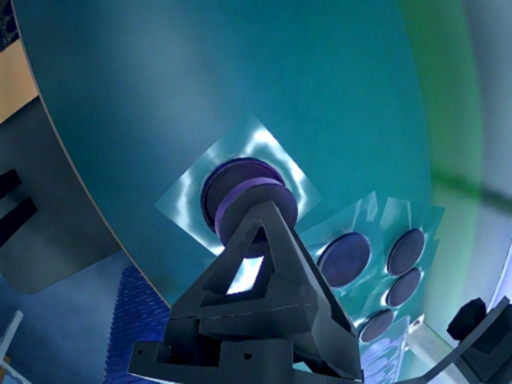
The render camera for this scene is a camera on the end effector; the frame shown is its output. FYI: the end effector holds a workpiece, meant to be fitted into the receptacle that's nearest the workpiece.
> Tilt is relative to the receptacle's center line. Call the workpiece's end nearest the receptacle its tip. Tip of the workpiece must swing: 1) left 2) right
2
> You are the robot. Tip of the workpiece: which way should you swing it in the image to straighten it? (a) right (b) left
a
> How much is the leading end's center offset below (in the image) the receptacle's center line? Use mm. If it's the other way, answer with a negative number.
4.1
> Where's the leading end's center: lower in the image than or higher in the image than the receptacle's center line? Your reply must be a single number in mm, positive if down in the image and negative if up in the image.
4.1
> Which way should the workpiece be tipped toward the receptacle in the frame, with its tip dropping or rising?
dropping
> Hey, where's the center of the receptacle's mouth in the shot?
(246, 203)
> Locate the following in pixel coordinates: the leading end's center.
(254, 215)
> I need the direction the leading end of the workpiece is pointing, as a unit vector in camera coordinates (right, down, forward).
[-0.42, -0.40, 0.82]
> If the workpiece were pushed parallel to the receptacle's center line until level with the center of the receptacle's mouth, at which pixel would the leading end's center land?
(249, 208)
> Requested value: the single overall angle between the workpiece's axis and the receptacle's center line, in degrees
10°
